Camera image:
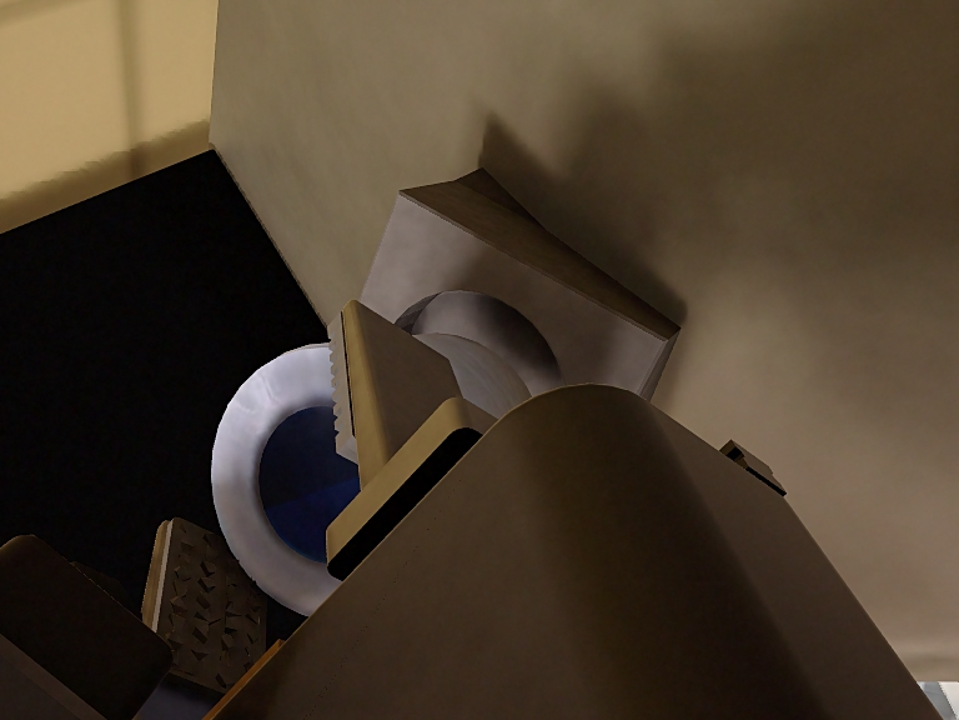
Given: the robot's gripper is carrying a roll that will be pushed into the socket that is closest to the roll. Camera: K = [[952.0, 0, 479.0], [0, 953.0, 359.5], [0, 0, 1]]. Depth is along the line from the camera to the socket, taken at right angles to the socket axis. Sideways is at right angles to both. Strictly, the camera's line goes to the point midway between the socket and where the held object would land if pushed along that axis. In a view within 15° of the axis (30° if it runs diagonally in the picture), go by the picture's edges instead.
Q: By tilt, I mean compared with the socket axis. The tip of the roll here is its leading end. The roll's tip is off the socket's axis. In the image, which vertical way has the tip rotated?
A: Down
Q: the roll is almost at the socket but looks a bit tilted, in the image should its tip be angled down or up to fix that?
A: its tip should be angled up.
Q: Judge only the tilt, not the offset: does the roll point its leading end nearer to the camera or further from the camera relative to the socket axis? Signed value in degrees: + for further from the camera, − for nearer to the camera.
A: 9.4
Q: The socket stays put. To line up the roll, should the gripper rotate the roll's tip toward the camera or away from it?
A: Rotate the tip 9.4° toward the camera.
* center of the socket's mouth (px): x=467, y=393
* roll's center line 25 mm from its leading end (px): x=391, y=462
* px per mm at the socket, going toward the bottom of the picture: 3.7
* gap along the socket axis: 26 mm
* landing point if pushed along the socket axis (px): x=481, y=415
